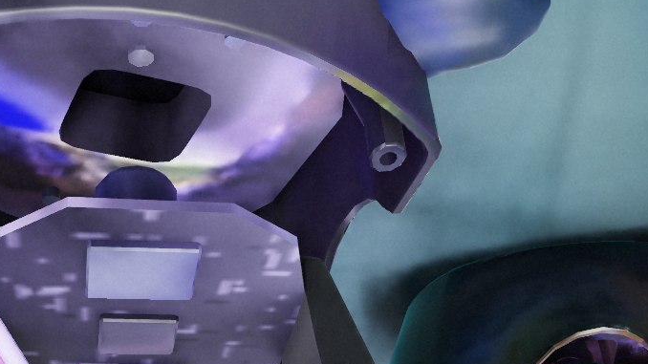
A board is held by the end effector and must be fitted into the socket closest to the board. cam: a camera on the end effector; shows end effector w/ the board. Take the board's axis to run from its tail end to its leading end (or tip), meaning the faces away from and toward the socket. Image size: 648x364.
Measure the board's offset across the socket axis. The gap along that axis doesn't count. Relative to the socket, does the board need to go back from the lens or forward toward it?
Back from the lens, 4.9 mm.

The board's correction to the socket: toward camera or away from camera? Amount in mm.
Away from camera, 4.9 mm.

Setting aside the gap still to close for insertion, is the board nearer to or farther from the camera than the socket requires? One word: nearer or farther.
nearer
